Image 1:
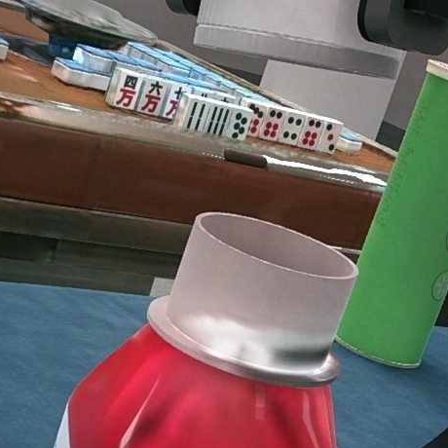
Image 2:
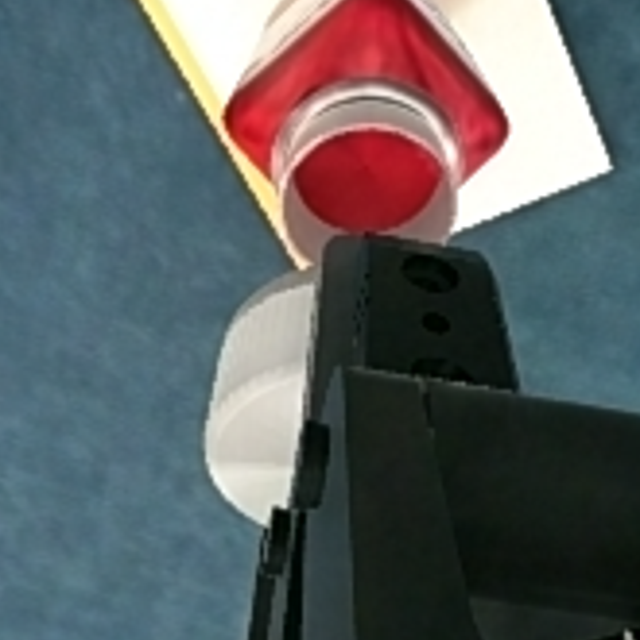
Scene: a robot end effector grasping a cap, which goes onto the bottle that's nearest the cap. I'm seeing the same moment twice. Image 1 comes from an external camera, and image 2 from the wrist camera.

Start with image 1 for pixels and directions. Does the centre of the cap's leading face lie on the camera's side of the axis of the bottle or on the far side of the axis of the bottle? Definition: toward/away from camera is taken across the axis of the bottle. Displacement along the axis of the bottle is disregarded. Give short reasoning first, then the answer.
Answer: Image 1: leading end at (294, 62), bottle at (277, 243)
Image 2: leading end at (355, 360), bottle at (367, 208)
Let g be the gap along the axis, d the offset away from image 1's camera, and s the offset to the right in image 1
s ≈ -8.4 mm
In image 1 it looks 34.7 mm out along the axis: 0.98 g + 0.21 d = 34.7
In image 2 it looks -3.2 mm across the axis (right is positive): -0.92 d - 0.38 s = -3.2
Solving: g = 33.9 mm, d = 6.9 mm
Final answer: far side
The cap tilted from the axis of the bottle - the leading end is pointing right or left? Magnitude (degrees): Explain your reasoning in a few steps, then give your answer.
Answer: Leading end at (294, 62)
10 mm back along its center line: (303, 11)
If it were straight, that would be at (311, 13)
The difference has a component of 7.7 px left
At about 5.13 px/mm, that's 7.7 / 5.13 = 1.5 mm
Its back end leans asin(1.5 / 10) = 9° that way, so its leading end points right
Final answer: right, 9°
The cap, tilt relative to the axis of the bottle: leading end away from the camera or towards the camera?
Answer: towards
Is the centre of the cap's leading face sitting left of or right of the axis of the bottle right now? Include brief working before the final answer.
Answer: Leading end at (294, 62), bottle at (277, 243)
Gap along the axis ≈ 34.0 mm
Pushed straight on, it lands at (240, 223)
Its miss has a component of 41.9 px left
Scale that way ≈ 4.98 px/mm
Offset = 41.9 / 4.98 = 8.4 mm
Final answer: left
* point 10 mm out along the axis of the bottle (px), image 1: (293, 196)
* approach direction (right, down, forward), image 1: [-0.31, 0.92, 0.25]
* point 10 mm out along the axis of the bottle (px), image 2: (368, 231)
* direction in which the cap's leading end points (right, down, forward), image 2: [0.04, -0.56, 0.83]
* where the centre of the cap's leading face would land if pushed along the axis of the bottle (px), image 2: (354, 257)
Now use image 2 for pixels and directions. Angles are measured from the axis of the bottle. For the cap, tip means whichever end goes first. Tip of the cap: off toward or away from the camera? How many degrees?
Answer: Toward, 10°
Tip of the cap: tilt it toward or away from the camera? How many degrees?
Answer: Away, 10°
